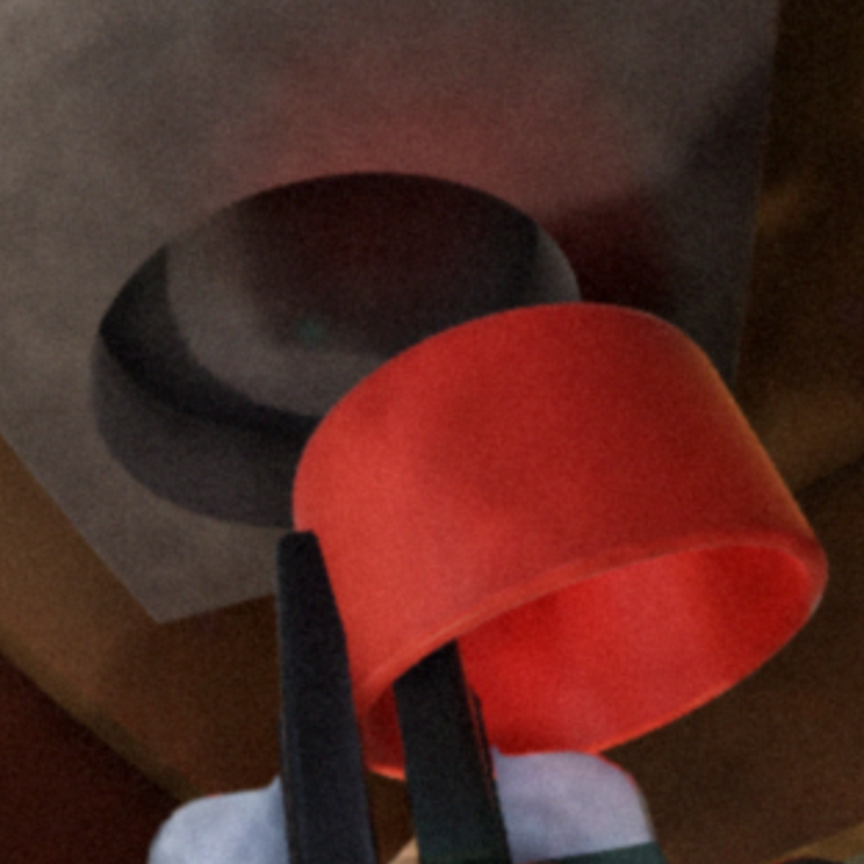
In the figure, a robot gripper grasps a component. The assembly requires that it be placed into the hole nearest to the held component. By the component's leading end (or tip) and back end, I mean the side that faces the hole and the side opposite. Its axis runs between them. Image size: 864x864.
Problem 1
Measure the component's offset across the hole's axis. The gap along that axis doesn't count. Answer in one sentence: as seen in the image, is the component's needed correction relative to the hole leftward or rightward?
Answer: Its needed correction is leftward.

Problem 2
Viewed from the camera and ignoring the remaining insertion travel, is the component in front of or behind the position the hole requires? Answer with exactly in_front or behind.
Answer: behind

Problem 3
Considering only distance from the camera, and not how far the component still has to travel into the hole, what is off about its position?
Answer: It is too far from the camera
